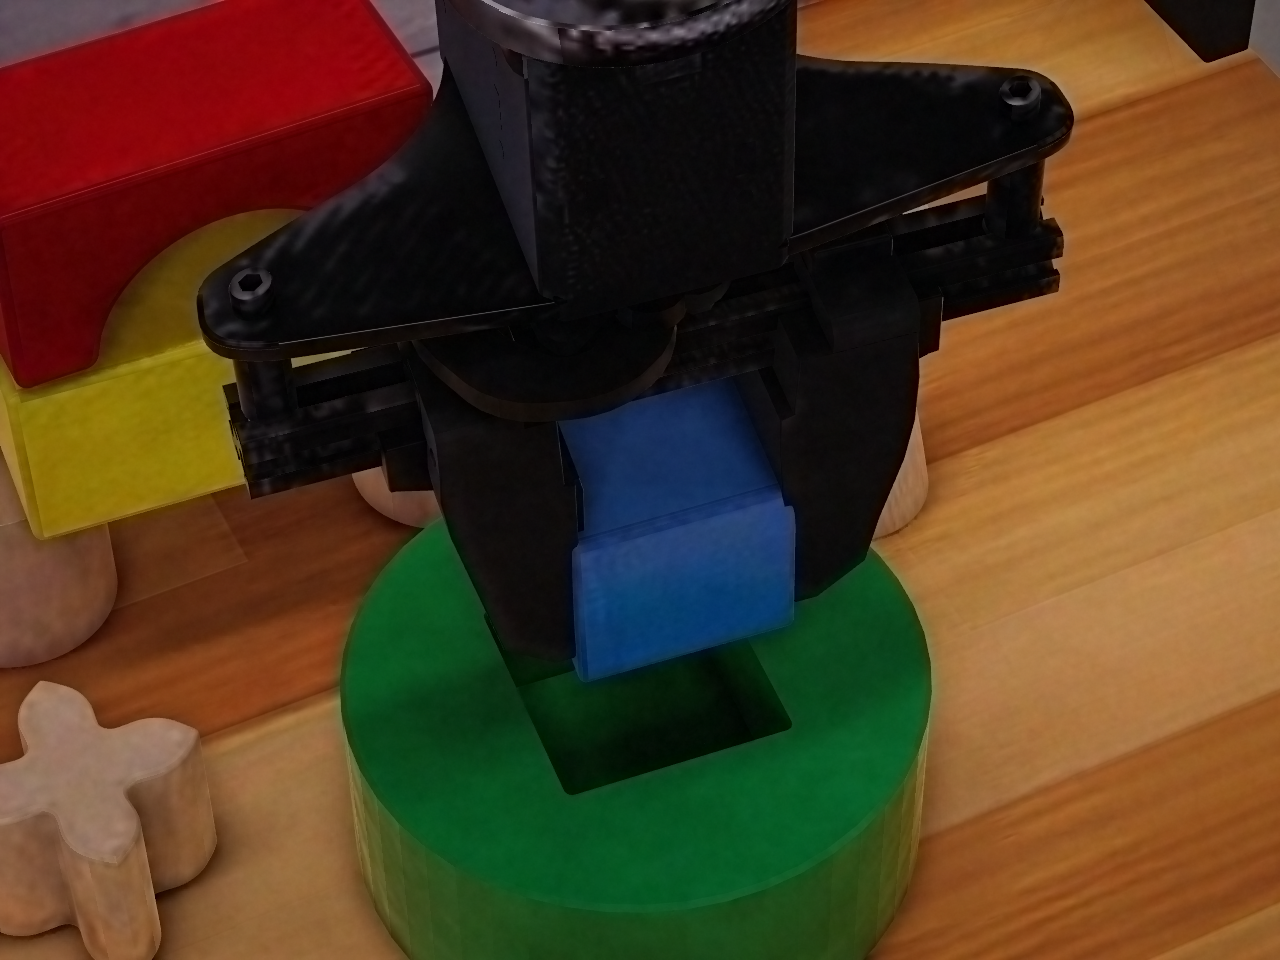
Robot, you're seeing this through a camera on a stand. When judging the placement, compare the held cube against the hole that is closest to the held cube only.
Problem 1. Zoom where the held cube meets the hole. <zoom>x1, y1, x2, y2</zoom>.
<zoom>300, 250, 990, 940</zoom>
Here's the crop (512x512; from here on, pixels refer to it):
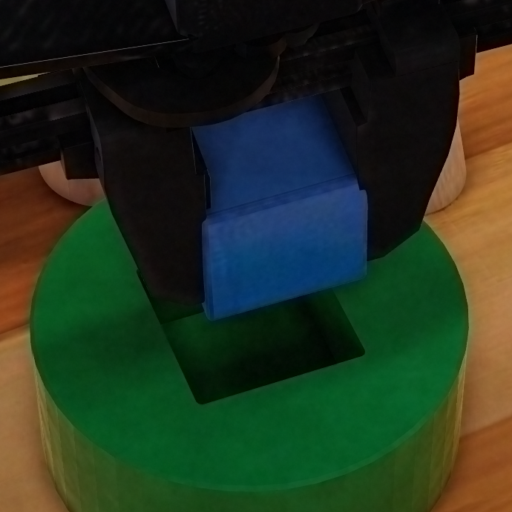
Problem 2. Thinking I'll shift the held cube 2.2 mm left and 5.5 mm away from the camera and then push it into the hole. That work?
No. That move goes the wrong way. Tilt the held cube's tail end 5° away from the camera, pivoting on its leading end. Turn it 3° counterclockwise, as seen from its tail end. Shift the held cube 2.2 mm left and 5.5 mm toward the camera. Then slide it straight in.
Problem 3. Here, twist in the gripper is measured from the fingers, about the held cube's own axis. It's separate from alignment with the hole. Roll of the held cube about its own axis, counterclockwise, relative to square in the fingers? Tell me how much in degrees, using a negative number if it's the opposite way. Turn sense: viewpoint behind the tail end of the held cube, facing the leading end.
+1
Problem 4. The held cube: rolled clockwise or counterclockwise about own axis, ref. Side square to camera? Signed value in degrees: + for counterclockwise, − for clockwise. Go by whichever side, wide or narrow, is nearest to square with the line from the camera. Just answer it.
+16
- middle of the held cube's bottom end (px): (260, 234)
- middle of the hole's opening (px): (249, 310)
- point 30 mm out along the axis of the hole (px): (247, 195)
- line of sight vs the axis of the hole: 40°
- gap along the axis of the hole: 14.2 mm
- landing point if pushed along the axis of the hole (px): (261, 287)
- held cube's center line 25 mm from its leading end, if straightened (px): (259, 133)
